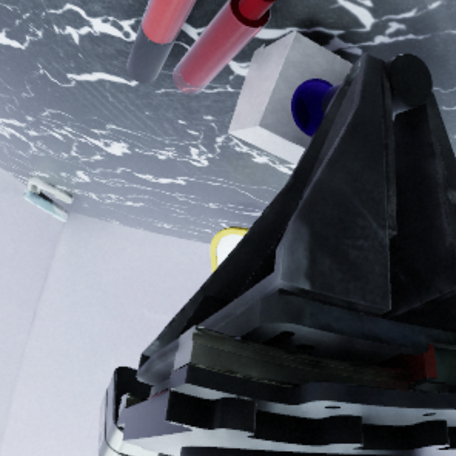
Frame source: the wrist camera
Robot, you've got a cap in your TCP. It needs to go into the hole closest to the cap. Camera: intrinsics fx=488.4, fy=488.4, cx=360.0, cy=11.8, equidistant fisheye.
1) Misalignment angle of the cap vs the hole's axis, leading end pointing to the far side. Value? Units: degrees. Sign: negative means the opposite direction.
-0.6
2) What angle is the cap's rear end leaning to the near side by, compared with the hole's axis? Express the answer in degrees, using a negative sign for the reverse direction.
-0.6
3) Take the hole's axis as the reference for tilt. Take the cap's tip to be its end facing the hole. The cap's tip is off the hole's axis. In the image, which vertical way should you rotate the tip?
Up
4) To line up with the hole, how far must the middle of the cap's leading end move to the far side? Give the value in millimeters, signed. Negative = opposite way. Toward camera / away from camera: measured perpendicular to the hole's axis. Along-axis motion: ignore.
-8.2
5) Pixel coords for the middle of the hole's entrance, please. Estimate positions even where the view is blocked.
(318, 108)
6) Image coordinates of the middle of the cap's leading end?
(340, 107)
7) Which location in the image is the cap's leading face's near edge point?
(322, 111)
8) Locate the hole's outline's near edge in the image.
(295, 113)
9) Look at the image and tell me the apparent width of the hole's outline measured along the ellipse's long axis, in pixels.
53
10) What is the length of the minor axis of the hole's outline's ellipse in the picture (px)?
46
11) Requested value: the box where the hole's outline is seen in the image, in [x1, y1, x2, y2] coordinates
[294, 82, 341, 134]
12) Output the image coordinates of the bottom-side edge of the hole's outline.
(324, 134)
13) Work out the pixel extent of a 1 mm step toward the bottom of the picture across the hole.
2.9
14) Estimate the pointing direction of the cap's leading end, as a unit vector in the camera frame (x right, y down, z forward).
[-0.54, 0.35, 0.76]
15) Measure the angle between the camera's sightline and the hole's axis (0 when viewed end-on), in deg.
29.8
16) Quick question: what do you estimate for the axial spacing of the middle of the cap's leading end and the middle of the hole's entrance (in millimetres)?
1.0
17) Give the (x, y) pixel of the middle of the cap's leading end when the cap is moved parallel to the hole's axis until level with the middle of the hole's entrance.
(339, 107)
